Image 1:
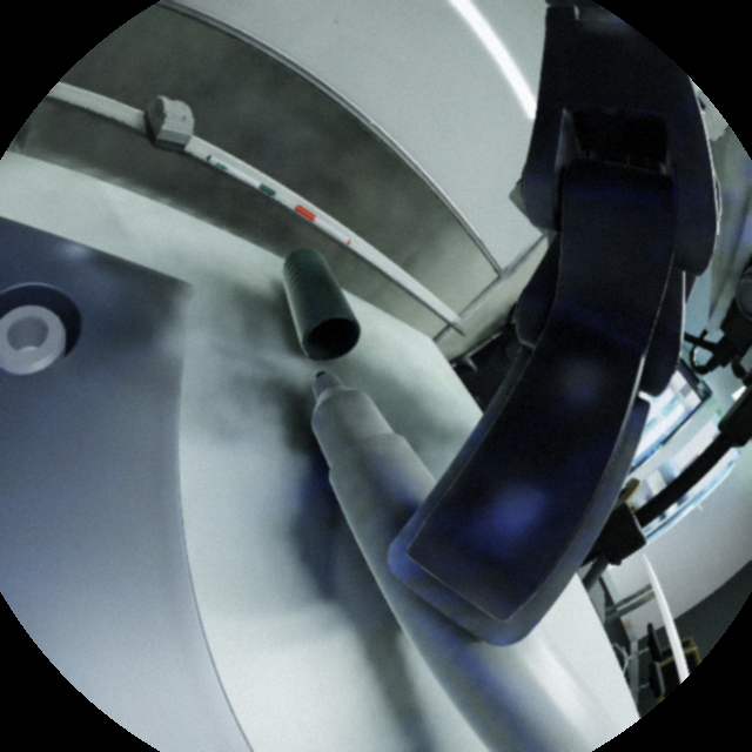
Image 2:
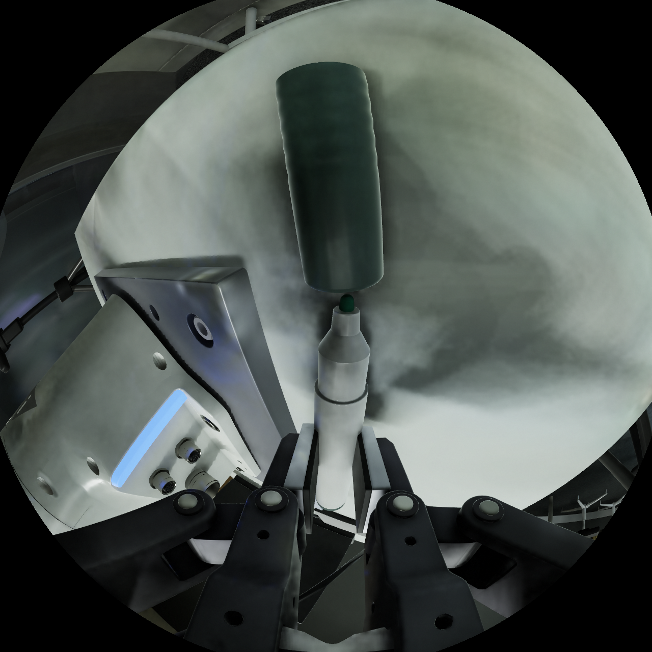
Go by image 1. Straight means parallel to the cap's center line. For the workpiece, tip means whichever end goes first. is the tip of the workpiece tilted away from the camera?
yes
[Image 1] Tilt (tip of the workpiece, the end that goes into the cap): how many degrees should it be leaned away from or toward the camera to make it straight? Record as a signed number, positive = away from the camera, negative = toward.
-10°
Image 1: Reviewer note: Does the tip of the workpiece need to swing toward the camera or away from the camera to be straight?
The tip needs to swing 10° toward the camera.
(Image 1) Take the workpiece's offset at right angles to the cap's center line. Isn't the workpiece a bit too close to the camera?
No
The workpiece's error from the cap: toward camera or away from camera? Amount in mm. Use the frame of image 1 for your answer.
Away from camera, 2.3 mm.
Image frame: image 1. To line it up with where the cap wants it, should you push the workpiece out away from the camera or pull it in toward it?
Pull in
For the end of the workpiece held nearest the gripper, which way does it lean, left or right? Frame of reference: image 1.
right
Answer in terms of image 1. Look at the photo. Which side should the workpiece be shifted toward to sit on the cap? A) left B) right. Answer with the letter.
B
